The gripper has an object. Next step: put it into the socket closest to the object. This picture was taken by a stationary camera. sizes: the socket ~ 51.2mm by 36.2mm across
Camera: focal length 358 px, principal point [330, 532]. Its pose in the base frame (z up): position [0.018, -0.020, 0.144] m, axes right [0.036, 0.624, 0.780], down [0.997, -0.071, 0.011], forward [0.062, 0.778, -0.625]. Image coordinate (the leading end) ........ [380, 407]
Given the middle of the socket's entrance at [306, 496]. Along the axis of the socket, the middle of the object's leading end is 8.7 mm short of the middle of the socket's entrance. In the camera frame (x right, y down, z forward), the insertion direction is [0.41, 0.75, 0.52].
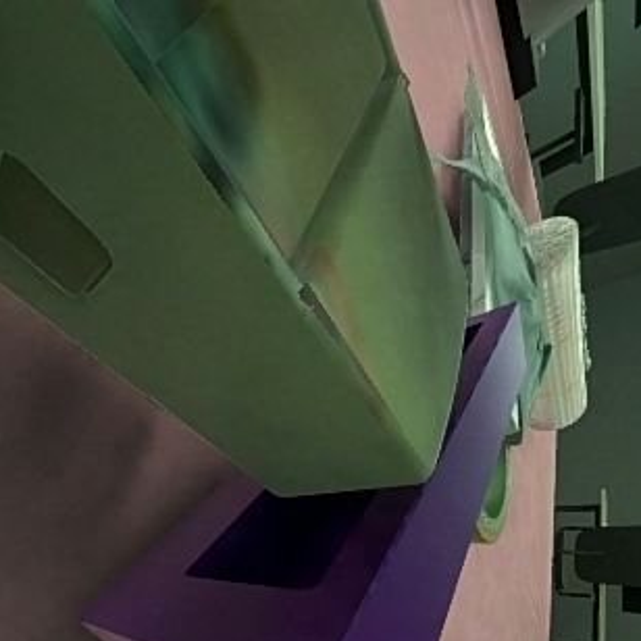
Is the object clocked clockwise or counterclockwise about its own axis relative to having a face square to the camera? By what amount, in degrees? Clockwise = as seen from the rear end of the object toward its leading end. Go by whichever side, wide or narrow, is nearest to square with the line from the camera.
Clockwise, 36°
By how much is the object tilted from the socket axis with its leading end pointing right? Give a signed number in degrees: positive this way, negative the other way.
14
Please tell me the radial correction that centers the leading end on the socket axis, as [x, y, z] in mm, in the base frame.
[11.5, -15.1, -13.5]
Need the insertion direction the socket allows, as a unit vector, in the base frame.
[0.80, 0.61, 0.00]
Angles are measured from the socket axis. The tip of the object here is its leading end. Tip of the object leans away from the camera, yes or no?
Yes
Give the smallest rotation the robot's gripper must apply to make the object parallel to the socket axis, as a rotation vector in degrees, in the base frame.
[0, 0, -22]
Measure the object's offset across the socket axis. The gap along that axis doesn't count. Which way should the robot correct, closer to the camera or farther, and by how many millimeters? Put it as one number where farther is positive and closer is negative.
-6.3 mm
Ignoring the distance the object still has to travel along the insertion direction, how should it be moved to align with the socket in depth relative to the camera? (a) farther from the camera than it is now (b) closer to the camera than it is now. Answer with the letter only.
b
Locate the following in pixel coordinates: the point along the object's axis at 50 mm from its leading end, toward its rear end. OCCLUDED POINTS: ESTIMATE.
[184, 113]
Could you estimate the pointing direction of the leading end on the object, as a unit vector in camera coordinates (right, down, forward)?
[0.56, 0.45, 0.70]
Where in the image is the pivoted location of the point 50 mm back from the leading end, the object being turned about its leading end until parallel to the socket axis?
[263, 80]
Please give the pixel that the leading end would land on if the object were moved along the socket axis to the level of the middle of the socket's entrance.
[393, 443]
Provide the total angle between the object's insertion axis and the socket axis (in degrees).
22°
